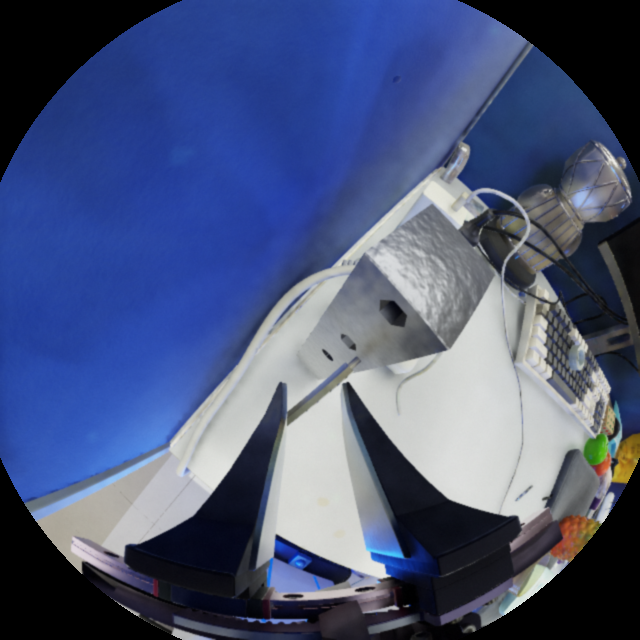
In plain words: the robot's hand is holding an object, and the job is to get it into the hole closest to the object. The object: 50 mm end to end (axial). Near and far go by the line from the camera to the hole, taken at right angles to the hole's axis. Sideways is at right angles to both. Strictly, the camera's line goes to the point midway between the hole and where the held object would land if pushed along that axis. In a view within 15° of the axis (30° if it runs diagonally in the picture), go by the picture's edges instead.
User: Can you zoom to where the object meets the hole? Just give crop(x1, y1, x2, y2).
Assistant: crop(290, 330, 400, 440)
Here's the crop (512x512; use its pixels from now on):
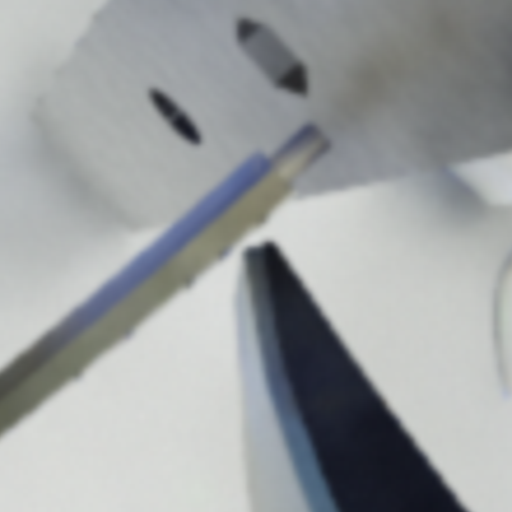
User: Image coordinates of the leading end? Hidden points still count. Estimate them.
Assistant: (321, 133)
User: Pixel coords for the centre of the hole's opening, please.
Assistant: (271, 56)
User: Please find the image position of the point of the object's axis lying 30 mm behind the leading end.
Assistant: (65, 354)
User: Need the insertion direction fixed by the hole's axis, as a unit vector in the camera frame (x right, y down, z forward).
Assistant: [0.72, -0.61, 0.32]
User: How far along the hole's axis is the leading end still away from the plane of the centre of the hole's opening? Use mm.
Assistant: 1.1 mm
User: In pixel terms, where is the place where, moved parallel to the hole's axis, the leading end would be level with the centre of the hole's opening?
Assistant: (329, 124)
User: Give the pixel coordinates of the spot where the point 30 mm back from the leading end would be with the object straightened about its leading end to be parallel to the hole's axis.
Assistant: (65, 374)
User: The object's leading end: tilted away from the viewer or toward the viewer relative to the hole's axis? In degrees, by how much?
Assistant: toward, 18 deg
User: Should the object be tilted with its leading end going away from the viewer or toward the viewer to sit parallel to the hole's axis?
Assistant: away
